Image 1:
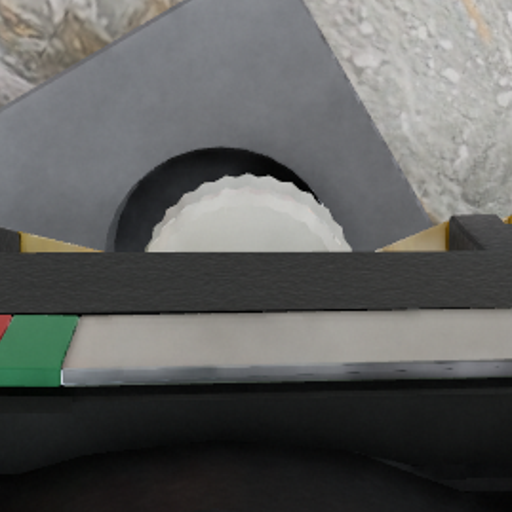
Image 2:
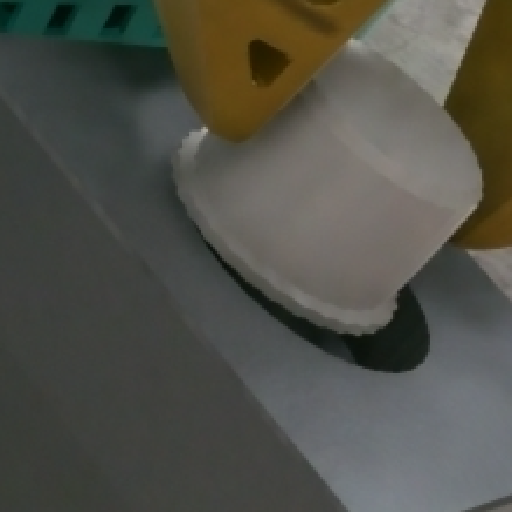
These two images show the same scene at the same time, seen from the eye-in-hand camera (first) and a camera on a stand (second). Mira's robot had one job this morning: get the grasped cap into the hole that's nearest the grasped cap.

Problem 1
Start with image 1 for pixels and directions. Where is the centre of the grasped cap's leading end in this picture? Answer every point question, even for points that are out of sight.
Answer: x=247, y=280
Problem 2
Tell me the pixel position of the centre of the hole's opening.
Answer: x=221, y=264
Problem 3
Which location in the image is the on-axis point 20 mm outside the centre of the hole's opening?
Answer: x=217, y=288
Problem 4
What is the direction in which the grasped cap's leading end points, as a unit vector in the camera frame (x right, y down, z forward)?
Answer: [0.03, -0.02, 1.00]
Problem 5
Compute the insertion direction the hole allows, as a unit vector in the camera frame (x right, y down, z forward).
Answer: [0.02, -0.04, 1.00]
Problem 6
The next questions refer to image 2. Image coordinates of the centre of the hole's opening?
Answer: x=310, y=261
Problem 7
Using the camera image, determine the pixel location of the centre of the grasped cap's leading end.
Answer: x=283, y=233
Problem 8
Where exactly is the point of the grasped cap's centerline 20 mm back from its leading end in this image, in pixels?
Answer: x=386, y=114
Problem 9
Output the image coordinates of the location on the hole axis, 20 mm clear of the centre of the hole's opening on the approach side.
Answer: x=410, y=141
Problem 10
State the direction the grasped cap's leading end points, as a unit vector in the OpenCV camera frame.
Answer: [-0.63, 0.68, 0.39]
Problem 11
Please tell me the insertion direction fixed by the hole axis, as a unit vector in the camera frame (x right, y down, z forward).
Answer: [-0.61, 0.70, 0.38]
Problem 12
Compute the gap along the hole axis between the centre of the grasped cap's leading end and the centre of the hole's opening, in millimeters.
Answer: 0.9 mm
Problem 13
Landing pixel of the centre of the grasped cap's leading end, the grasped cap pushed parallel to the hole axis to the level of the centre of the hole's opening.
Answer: x=279, y=238
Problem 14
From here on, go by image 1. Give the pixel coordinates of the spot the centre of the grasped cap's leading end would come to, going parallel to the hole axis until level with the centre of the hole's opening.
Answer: x=247, y=279
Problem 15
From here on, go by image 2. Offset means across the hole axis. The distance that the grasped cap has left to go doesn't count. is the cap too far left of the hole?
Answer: yes
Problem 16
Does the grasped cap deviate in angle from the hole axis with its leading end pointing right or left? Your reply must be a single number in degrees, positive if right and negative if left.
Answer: -1
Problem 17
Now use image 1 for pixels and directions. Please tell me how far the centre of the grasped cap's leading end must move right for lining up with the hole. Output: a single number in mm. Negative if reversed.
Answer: -4.2
